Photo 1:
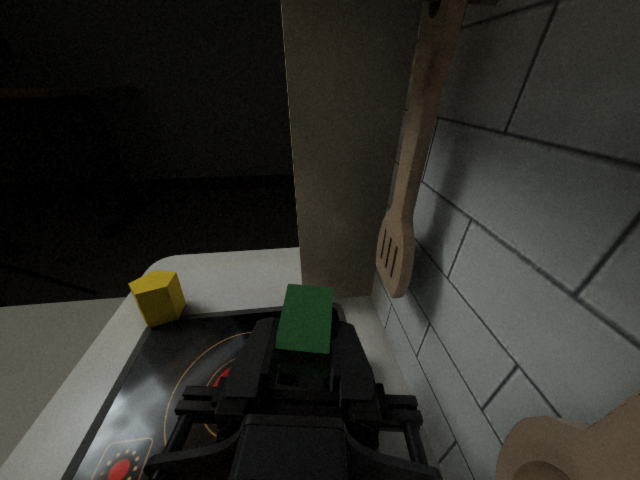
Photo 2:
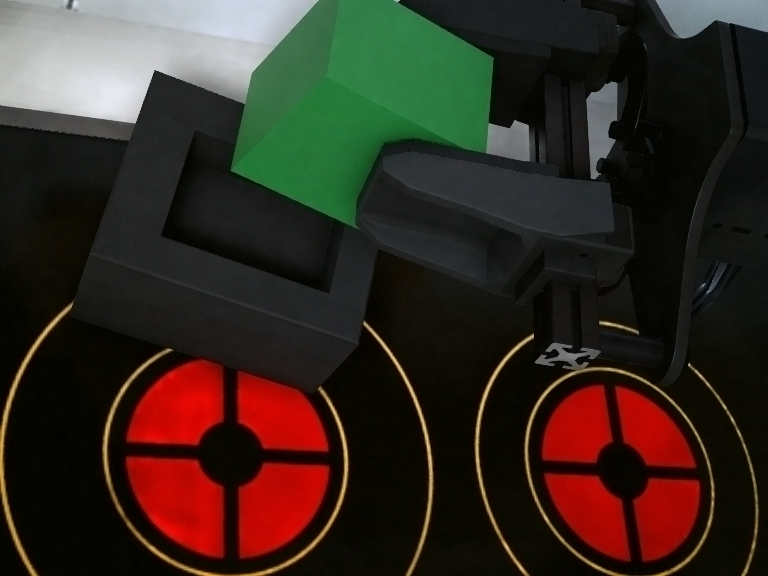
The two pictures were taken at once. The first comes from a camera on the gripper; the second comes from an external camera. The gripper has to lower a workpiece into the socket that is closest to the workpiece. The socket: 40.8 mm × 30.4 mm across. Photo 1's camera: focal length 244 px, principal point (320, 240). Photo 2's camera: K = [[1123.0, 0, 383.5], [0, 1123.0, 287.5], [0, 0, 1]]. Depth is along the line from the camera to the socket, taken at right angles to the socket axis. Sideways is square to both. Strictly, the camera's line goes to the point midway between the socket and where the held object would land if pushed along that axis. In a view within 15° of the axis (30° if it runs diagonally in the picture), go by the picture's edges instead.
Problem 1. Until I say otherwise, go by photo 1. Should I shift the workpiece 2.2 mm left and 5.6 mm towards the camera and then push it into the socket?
Not yet. That move goes the wrong way. Tilt the workpiece's top 13 degrees away from the camera, pivoting on its bottom. Roll it 3 degrees clockwise, as seen from its top. Move the workpiece 2.2 mm left and 5.6 mm away from the camera. Then guide it straight in.

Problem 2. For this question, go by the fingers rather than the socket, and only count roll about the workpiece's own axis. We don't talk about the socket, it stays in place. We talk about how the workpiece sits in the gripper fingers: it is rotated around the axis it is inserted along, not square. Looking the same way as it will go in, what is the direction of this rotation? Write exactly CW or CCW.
CW

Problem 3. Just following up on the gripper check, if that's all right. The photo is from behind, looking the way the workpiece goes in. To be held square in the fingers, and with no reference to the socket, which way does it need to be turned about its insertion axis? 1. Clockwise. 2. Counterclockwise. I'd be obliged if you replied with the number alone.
2

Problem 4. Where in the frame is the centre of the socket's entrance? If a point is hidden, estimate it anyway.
(305, 357)

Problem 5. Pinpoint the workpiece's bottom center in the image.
(308, 344)

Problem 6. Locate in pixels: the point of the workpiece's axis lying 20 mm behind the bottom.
(307, 330)

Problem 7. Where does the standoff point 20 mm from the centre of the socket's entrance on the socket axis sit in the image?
(304, 339)

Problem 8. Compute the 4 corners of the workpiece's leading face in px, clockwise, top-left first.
(292, 315), (330, 318), (326, 378), (281, 373)

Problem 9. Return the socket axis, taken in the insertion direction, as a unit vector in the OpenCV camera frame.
[0.00, 0.84, 0.54]

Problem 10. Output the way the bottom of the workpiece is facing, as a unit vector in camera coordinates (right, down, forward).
[-0.01, 0.70, 0.71]

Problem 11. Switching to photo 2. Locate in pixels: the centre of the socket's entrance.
(261, 210)

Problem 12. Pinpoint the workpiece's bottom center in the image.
(315, 156)

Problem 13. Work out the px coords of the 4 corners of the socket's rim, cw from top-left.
(195, 129), (353, 188), (329, 293), (160, 235)

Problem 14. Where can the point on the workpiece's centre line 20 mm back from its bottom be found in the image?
(364, 112)

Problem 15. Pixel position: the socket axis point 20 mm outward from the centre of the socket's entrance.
(286, 168)

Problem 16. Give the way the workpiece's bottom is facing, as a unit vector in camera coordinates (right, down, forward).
[-0.56, 0.37, 0.75]

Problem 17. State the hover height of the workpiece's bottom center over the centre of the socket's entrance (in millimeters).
23.4

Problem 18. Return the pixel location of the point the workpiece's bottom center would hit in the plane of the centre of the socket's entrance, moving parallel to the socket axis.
(284, 206)

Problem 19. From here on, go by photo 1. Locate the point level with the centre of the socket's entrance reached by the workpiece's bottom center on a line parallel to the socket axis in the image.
(309, 364)
